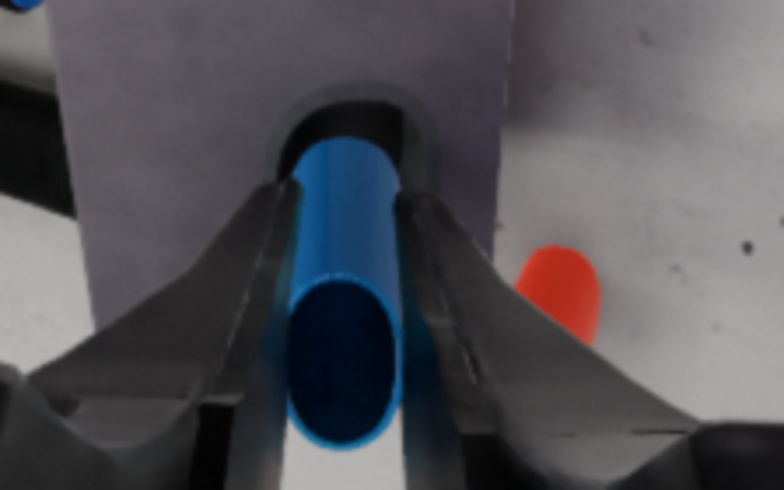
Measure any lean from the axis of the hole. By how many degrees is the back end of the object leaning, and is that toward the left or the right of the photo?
9°, toward the left.

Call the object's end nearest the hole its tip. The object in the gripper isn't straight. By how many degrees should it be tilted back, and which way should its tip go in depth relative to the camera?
9°, tip toward the camera

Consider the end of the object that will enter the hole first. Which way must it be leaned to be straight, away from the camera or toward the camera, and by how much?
Toward the camera, 9°

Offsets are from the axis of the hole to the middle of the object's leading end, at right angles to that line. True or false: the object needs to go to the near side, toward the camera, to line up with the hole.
True

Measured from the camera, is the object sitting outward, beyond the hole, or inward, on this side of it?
Outward

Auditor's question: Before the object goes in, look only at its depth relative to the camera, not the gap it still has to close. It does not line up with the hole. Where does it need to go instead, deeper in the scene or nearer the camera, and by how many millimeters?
Nearer the camera, 1.3 mm

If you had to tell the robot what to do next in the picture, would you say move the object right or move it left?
I'd say move it right.

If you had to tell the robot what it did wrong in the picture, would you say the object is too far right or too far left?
I'd say it's too far left.
